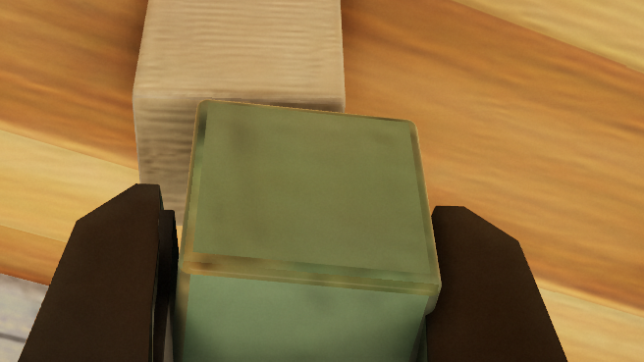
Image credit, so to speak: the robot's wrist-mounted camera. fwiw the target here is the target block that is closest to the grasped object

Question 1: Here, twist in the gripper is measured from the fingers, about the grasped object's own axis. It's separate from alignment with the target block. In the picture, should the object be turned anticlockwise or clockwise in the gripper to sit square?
anticlockwise
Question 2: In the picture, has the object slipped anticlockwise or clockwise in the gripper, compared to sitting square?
clockwise
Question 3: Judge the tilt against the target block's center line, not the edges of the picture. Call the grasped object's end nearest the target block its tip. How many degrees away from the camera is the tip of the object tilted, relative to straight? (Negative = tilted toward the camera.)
6°
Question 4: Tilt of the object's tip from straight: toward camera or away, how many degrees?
Away, 6°
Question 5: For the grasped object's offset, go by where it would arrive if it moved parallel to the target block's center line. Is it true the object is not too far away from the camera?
Yes
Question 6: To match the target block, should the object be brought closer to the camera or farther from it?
Farther
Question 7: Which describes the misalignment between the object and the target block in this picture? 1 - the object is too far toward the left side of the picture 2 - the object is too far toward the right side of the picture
2
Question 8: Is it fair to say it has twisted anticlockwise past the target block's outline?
No
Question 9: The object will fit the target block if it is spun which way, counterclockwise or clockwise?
counterclockwise
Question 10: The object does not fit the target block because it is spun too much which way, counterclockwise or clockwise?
clockwise
